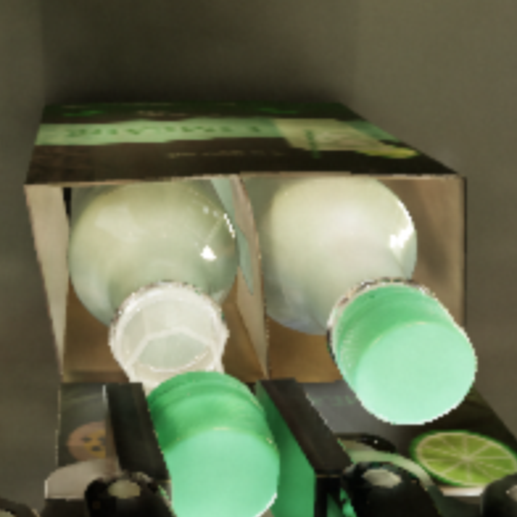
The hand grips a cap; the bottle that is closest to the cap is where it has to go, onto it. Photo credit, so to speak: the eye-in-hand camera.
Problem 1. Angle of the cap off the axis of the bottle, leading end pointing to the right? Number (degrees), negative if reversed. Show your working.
Leading end at [197, 423]
10 mm back along its center line: [206, 455]
If it were straight, that would be at [203, 452]
The difference has a component of 2.5 px to the right
At about 5.36 px/mm, that's 2.5 / 5.36 = 0.5 mm
Its back end leans asin(0.5 / 10) = 3° that way, so its leading end points to the left
Answer: -3
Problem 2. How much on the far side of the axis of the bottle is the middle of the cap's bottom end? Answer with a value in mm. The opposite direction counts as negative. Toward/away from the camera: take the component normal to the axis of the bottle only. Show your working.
Leading end at [197, 423], bottle at [175, 370]
Gap along the axis ≈ 13.3 mm
Pushed straight on, it lands at [189, 390]
Its miss has a component of 21.9 px further from the camera
Scale that way ≈ 4.18 px/mm
Offset = 21.9 / 4.18 = 5.2 mm
Answer: 5.2
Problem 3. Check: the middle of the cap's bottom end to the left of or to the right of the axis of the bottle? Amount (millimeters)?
Right, 2.2 mm
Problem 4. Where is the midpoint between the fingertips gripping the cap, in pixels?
[197, 426]
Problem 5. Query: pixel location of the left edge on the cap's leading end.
[135, 437]
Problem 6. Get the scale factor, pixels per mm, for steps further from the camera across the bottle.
4.2
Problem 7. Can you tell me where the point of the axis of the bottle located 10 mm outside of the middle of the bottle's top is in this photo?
[179, 394]
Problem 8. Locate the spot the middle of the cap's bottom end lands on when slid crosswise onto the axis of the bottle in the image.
[181, 403]
